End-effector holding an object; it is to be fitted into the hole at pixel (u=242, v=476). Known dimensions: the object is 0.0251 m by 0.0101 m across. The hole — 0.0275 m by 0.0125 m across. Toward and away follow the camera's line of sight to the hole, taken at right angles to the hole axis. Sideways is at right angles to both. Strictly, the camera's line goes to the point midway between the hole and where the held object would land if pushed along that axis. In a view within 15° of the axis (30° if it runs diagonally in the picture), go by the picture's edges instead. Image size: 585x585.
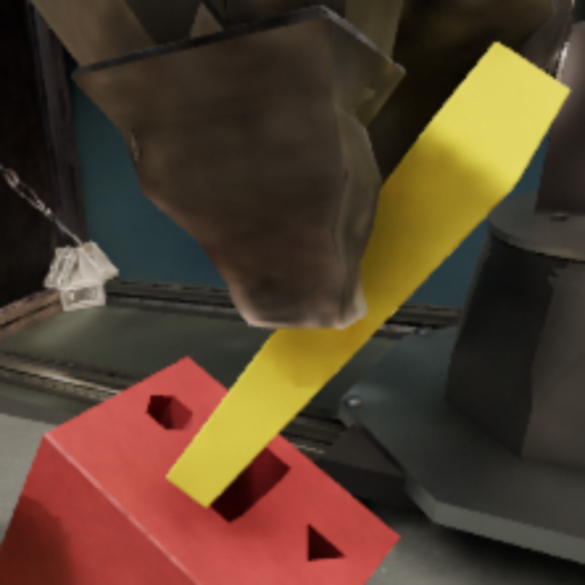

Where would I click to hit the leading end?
(214, 454)
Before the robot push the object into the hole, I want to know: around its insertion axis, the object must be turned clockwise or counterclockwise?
Clockwise
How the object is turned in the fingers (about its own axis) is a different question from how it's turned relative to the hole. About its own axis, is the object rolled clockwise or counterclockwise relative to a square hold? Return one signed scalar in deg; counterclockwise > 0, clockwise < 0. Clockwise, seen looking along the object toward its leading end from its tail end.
+11
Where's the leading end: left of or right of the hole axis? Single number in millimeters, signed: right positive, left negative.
-7
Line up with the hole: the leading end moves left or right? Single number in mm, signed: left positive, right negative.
-7
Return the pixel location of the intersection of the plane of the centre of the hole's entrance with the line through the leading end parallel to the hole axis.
(195, 481)
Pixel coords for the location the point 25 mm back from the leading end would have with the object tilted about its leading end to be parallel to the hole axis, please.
(279, 362)
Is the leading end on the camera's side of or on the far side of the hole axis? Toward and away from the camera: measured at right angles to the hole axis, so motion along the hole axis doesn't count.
camera's side
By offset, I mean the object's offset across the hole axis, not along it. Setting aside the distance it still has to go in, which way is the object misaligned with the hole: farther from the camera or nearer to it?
Nearer
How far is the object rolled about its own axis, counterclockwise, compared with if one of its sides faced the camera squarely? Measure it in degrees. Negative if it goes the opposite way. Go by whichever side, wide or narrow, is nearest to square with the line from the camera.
+2
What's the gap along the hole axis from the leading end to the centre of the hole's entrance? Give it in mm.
9 mm
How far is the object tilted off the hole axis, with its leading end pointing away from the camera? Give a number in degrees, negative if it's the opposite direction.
+13
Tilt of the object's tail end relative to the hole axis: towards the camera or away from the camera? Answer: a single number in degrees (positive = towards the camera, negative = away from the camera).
+13
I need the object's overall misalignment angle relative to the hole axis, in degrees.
13
